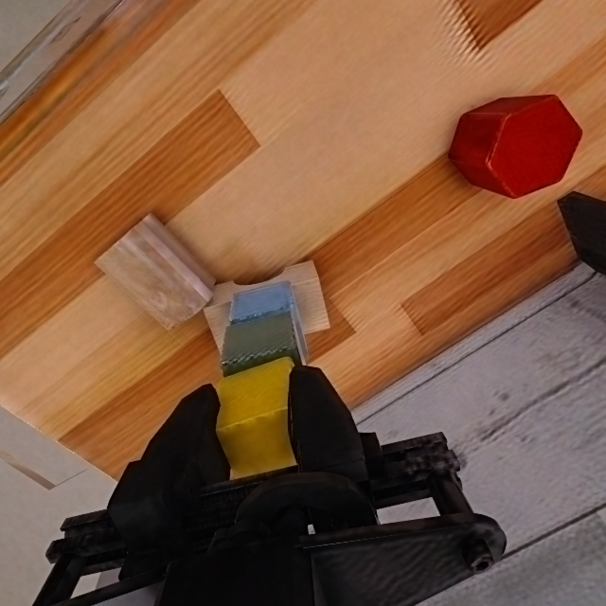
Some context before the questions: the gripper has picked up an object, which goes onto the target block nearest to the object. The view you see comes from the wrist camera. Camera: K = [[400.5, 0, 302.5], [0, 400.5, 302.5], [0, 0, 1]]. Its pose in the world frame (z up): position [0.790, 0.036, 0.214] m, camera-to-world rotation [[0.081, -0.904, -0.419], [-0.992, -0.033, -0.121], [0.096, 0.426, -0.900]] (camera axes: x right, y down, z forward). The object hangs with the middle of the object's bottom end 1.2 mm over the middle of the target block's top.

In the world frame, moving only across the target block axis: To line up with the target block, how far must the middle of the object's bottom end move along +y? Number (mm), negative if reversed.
0.2

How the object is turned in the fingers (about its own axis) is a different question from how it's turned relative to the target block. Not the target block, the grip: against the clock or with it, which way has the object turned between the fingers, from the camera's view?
against

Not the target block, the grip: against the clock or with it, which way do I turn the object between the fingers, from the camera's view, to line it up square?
with

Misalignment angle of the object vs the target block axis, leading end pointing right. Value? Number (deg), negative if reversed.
1.5

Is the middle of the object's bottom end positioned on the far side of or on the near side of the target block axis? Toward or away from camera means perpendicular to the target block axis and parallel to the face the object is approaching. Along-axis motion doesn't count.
Far side

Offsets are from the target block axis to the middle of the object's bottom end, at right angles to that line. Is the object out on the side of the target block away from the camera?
Yes

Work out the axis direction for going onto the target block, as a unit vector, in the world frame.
[0.00, 0.00, -1.00]

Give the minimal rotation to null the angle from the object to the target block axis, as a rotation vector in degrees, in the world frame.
[1, -1, 0]

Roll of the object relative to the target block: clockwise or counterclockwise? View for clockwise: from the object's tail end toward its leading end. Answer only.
Counterclockwise

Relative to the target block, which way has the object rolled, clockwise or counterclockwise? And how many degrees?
Counterclockwise, 6.1 degrees

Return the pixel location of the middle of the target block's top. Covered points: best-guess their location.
(268, 386)

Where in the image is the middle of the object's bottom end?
(268, 396)

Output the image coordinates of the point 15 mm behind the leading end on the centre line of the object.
(268, 422)

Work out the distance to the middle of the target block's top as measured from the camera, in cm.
15.7 cm

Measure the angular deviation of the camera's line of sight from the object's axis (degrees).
37.6 degrees

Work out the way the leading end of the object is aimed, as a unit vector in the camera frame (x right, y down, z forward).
[-0.07, -0.42, 0.91]

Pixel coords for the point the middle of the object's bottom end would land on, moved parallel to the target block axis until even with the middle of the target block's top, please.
(268, 394)

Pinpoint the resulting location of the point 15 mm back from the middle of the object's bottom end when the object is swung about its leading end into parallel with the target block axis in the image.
(269, 423)
